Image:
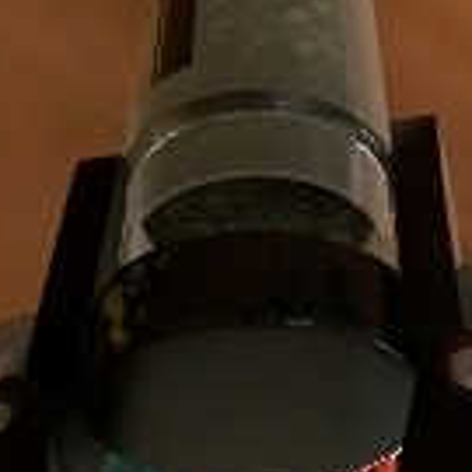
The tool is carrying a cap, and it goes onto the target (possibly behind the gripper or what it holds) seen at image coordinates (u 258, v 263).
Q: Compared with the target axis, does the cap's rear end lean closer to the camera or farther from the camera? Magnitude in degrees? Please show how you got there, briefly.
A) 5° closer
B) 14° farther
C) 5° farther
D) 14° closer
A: If it were straight, the cap would be seen about 56° from end-on
It's seen about 61° from end-on
Its rear end leans 61 - 56 = 5° farther from the camera, so its leading end points closer to the camera
So: C
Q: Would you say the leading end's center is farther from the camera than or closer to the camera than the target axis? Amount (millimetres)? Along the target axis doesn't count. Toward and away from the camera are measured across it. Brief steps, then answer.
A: Leading end at (256, 324), target at (258, 263)
Gap along the axis ≈ 11.8 mm
Pushed straight on, it lands at (257, 251)
Its miss has a component of 12.3 px closer to the camera
Scale that way ≈ 4.36 px/mm
Offset = 12.3 / 4.36 = 2.8 mm
So: closer, 2.8 mm
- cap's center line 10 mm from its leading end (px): (256, 397)
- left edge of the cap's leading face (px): (91, 324)
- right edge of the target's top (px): (395, 263)
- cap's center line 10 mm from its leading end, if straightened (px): (255, 394)
